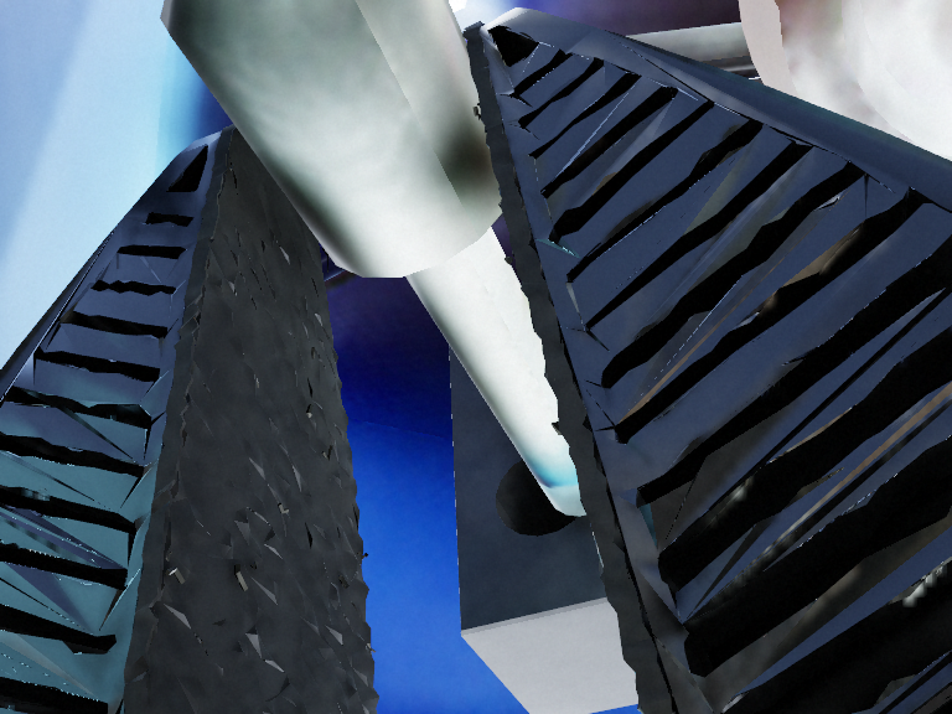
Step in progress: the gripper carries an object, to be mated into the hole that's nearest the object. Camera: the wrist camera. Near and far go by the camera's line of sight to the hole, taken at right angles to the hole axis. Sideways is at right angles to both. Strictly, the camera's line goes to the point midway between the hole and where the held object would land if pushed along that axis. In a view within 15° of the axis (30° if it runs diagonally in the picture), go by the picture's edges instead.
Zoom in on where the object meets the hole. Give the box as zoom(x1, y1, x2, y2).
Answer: zoom(440, 300, 750, 610)
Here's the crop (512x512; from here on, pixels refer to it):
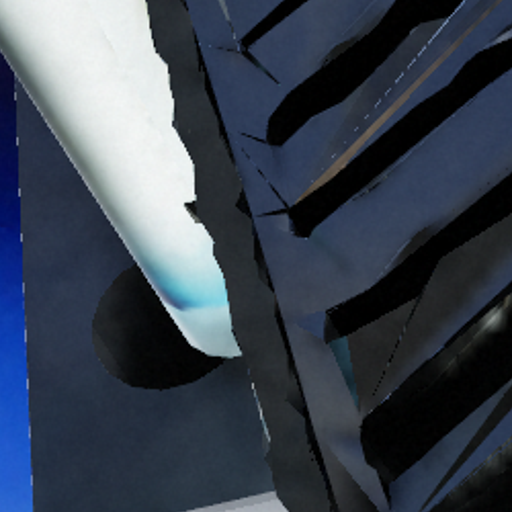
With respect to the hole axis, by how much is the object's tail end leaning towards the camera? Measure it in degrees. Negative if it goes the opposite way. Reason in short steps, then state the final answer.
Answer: If it were straight, the object would be seen about 36° from end-on
It's seen about 32° from end-on
Its tail end leans 36 - 32 = 4° closer to the camera, so its leading end points farther from the camera
=> 4
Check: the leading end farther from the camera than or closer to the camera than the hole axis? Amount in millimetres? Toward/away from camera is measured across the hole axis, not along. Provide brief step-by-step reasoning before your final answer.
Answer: Leading end at [232, 304], hole at [169, 317]
Gap along the axis ≈ 2.7 mm
Pushed straight in, it lands at [242, 323]
Its miss has a component of 40.6 px closer to the camera
Scale that way ≈ 10.32 px/mm
Offset = 40.6 / 10.32 = 3.9 mm
=> 3.9 mm closer
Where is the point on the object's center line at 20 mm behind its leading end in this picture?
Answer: [153, 166]
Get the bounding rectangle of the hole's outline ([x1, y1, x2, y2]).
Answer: [91, 248, 249, 390]
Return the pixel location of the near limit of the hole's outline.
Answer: [201, 379]
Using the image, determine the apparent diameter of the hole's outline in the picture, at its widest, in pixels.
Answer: 164
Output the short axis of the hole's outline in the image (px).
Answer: 131
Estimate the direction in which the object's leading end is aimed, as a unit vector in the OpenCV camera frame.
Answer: [0.35, 0.57, 0.74]
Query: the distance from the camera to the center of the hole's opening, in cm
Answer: 12.2 cm
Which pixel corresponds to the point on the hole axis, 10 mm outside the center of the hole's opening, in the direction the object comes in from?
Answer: [128, 247]
